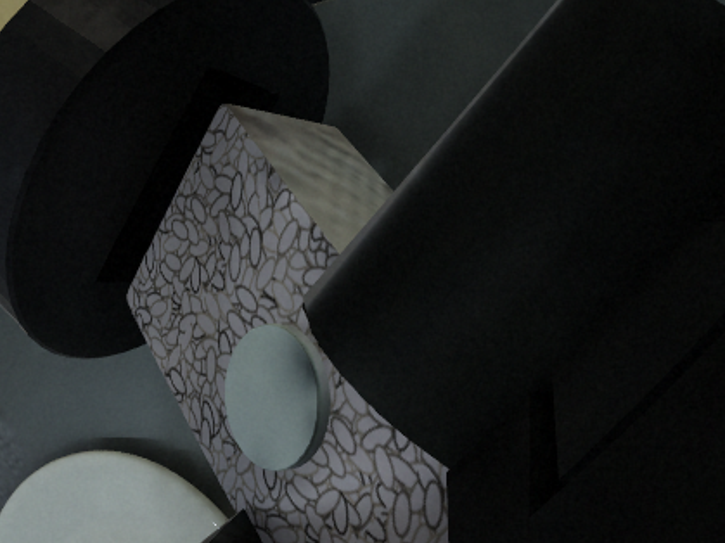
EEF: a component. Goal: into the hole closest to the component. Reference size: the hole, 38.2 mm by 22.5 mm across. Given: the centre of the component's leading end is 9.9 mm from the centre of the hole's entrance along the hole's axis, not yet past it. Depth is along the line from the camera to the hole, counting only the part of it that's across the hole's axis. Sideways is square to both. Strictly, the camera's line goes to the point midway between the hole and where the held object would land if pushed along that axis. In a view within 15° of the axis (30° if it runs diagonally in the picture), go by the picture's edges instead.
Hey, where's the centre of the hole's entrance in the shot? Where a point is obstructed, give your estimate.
[190, 184]
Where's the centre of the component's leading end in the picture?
[226, 211]
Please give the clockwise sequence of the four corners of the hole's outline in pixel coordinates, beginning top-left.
[208, 65], [280, 95], [176, 282], [94, 282]
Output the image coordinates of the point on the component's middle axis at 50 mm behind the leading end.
[401, 469]
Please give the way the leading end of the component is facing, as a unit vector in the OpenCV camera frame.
[-0.49, -0.60, 0.63]
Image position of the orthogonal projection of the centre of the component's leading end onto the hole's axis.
[233, 216]
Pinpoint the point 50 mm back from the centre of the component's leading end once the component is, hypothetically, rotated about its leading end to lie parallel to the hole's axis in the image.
[496, 404]
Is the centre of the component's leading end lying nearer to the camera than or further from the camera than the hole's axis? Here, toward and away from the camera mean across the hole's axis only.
Nearer
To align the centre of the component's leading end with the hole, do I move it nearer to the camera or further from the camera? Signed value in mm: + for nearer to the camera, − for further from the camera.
-2.9
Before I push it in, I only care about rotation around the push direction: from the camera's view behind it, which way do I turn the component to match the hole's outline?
Clockwise
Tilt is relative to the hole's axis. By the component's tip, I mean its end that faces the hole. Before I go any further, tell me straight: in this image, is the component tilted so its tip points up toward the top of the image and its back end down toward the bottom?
Yes
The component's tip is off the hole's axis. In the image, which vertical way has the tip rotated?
Up
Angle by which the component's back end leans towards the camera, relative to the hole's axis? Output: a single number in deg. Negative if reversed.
15
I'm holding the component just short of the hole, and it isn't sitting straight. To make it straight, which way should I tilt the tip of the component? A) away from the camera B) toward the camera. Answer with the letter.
B
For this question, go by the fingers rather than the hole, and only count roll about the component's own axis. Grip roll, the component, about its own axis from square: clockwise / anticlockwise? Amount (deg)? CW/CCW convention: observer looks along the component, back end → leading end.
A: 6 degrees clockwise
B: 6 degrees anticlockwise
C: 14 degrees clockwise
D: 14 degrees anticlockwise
D
